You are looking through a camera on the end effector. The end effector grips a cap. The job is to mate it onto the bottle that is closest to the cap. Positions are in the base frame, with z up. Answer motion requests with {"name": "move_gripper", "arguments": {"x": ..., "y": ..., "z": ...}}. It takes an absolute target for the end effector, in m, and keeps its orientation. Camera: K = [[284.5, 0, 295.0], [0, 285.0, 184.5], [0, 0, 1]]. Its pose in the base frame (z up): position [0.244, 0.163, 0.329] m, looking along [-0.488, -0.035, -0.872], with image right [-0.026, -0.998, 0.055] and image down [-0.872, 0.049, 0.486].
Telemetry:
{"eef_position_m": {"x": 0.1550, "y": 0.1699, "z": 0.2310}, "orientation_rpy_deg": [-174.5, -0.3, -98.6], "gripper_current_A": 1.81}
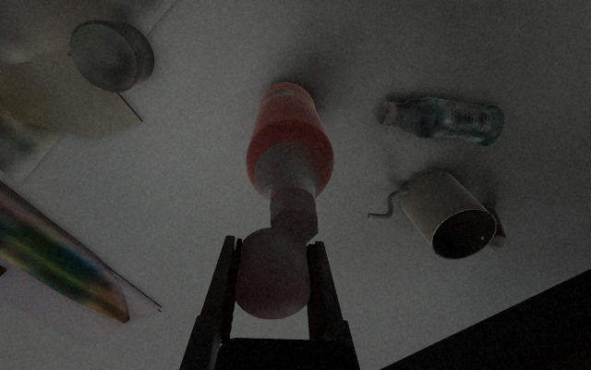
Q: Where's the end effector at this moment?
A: {"x": 0.1550, "y": 0.1699, "z": 0.2310}
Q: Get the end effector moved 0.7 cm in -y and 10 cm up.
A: {"name": "move_gripper", "arguments": {"x": 0.1550, "y": 0.1629, "z": 0.3310}}
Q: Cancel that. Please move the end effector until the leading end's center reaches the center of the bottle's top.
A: {"name": "move_gripper", "arguments": {"x": 0.1596, "y": 0.1596, "z": 0.2173}}
